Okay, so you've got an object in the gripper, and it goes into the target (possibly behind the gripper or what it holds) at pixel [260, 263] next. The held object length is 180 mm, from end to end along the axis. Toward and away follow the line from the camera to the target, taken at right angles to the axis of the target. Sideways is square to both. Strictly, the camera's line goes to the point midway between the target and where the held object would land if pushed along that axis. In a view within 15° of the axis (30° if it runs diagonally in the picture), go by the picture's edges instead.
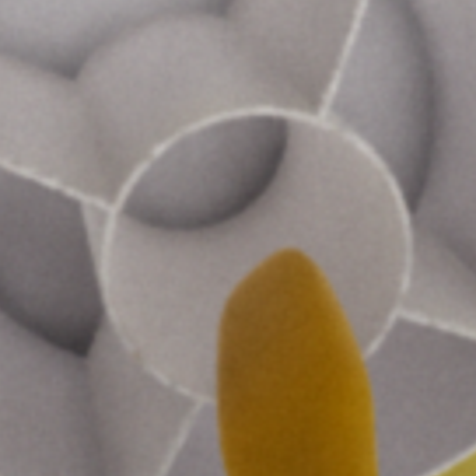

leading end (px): (266, 275)
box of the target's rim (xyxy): [108, 115, 403, 401]
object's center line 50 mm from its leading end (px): (297, 431)
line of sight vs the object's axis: 24°
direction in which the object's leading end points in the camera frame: [-0.15, -0.44, 0.89]
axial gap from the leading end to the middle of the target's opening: 7.7 mm
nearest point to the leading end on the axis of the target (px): (267, 277)
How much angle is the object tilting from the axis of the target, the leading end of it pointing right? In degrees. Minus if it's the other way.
7
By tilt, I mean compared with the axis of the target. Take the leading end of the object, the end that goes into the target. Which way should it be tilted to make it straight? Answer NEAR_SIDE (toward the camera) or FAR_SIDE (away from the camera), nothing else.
FAR_SIDE
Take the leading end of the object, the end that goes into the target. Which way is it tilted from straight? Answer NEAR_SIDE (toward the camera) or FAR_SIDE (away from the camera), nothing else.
NEAR_SIDE
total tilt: 8°
